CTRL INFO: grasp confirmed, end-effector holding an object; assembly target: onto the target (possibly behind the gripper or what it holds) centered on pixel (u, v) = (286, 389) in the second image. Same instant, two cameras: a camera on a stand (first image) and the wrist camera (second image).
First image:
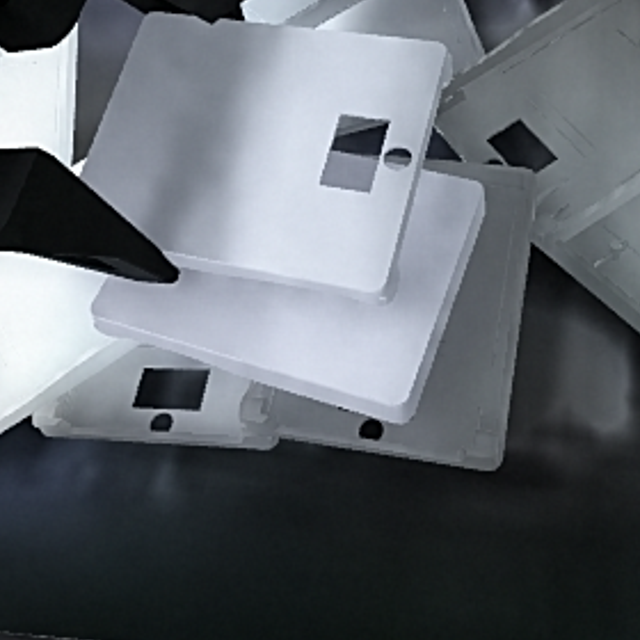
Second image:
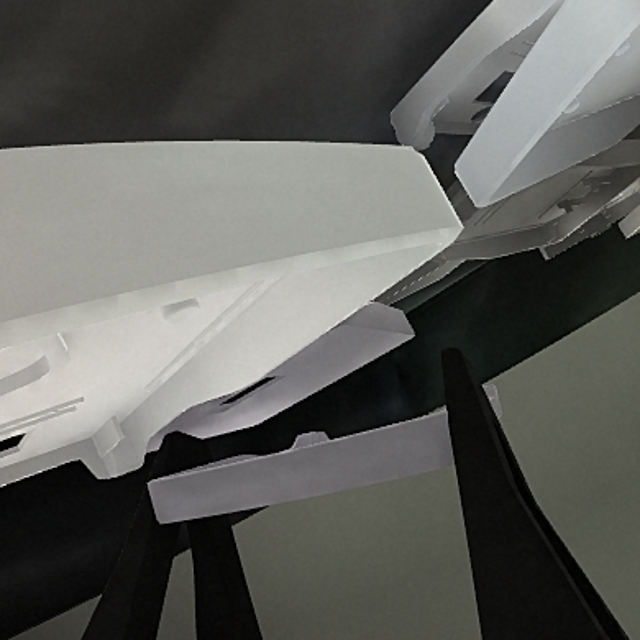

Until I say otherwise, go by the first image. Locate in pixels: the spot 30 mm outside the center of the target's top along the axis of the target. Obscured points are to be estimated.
[267, 176]

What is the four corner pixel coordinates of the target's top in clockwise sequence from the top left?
[197, 119], [489, 181], [406, 412], [81, 314]

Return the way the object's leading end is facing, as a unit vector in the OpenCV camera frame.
[0.24, 0.48, 0.84]

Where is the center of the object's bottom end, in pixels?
[263, 154]

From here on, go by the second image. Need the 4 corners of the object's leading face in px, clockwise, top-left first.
[139, 481], [301, 434], [496, 382], [443, 408]

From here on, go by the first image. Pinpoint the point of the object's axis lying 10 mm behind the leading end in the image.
[252, 136]

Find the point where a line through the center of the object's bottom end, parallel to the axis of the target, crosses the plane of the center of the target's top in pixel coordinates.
[275, 195]

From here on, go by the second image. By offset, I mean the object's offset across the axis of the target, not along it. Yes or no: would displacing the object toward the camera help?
No

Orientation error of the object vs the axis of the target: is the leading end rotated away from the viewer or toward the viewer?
Toward

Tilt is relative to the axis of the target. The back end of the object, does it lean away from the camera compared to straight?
Yes

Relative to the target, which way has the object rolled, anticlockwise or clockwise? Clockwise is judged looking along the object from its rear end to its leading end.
Anticlockwise

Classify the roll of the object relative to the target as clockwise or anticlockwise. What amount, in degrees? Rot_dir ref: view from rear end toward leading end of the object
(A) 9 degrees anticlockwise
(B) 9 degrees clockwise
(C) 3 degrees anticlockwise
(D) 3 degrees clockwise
C

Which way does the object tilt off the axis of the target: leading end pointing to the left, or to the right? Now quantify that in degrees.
13 degrees right

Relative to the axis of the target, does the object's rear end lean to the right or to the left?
Left

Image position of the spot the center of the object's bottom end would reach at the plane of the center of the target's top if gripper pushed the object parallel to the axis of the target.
[317, 365]

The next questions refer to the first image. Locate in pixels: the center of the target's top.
[288, 247]

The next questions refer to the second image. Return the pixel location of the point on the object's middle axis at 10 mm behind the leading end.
[359, 464]

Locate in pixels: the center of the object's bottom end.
[349, 426]

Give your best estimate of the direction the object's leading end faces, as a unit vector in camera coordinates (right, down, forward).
[-0.26, -0.96, 0.12]

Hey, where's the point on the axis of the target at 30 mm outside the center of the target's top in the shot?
[335, 485]

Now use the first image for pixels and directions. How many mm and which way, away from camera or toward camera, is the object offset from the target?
17.7 mm away from the camera.

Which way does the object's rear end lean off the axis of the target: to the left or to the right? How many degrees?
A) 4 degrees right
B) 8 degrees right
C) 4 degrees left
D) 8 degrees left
D

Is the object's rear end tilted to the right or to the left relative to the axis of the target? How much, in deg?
8 degrees left
